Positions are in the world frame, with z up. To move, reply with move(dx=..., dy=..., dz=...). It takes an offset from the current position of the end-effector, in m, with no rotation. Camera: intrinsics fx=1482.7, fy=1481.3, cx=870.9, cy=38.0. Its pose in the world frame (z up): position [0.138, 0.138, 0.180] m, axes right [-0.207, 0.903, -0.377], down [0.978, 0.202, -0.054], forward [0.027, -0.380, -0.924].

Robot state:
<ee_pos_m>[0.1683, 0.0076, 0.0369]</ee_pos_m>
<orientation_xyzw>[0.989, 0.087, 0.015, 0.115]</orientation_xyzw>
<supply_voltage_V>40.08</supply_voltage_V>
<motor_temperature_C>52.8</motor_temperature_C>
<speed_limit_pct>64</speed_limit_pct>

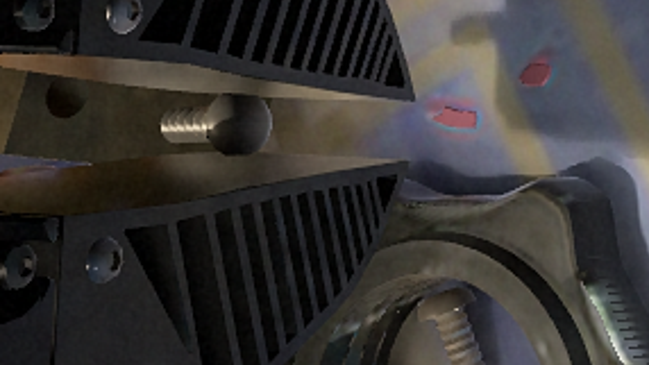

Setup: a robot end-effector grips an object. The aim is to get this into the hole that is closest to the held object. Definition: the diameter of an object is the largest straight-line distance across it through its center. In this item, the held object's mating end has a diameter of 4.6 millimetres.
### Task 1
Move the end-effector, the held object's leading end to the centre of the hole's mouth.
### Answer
move(dx=0.0003, dy=-0.0192, dz=-0.0008)
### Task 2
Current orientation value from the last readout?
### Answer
[0.989, 0.087, 0.015, 0.115]
